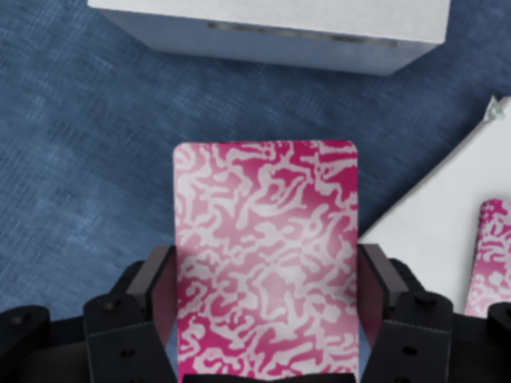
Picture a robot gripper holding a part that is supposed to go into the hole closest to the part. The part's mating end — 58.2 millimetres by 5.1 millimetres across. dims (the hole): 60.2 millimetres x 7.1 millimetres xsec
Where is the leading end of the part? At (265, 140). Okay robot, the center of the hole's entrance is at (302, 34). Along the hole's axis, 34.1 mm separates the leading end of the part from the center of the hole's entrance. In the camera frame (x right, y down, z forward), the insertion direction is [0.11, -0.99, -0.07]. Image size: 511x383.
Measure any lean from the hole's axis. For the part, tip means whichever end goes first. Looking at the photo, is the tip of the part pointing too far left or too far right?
It's pointing too far left.
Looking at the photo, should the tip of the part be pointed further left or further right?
It should be pointed further right.
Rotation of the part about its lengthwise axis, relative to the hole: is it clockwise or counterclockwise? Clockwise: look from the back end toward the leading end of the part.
clockwise
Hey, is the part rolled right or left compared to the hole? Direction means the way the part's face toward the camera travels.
right
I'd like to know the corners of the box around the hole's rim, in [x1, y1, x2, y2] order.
[205, 22, 401, 47]
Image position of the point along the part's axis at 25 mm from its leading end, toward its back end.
(266, 219)
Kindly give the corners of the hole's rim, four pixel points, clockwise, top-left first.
(205, 22), (401, 42), (396, 47), (208, 27)
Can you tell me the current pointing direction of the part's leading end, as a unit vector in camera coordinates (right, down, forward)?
[-0.01, -1.00, -0.06]
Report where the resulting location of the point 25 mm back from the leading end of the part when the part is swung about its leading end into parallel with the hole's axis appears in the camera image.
(256, 218)
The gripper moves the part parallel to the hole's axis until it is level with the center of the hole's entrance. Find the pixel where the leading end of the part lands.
(277, 31)
